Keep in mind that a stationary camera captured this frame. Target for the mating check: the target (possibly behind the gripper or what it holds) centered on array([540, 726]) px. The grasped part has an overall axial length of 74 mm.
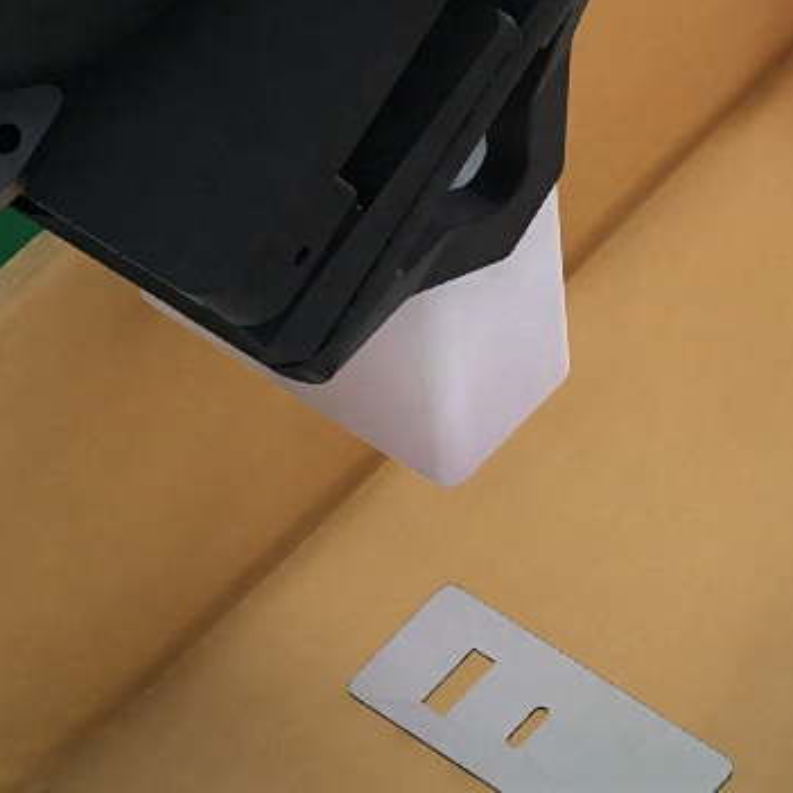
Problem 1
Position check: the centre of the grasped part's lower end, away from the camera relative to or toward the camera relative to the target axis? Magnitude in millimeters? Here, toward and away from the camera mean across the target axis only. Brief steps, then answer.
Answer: Lower end at [353, 329], target at [540, 726]
Gap along the axis ≈ 77.3 mm
Pushed straight on, it lands at [391, 677]
Its miss has a component of 63.7 px away from the camera
Scale that way ≈ 6.05 px/mm
Offset = 63.7 / 6.05 = 10.5 mm
Final answer: away, 10.5 mm

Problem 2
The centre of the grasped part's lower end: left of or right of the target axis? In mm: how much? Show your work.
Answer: Lower end at [353, 329], target at [540, 726]
Gap along the axis ≈ 77.3 mm
Pushed straight on, it lands at [391, 677]
Its miss has a component of 143.3 px left
Scale that way ≈ 7.34 px/mm
Offset = 143.3 / 7.34 = 19.5 mm
Final answer: left, 19.5 mm

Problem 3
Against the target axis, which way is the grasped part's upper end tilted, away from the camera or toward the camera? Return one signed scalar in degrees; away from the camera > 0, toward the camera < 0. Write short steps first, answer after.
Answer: Lower end at [353, 329]
10 mm back along its center line: [347, 281]
If it were straight, that would be at [347, 280]
The difference has a component of 0.5 px toward the camera
At about 6.18 px/mm, that's 0.5 / 6.18 = 0.1 mm
Its upper end leans asin(0.1 / 10) = 1° that way, so its lower end points away from the camera
Final answer: -1

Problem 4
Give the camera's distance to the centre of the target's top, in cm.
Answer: 87.9 cm

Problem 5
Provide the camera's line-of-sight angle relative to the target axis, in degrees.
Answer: 35 deg

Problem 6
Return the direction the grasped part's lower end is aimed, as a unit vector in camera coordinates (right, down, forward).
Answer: [0.05, 0.64, 0.77]
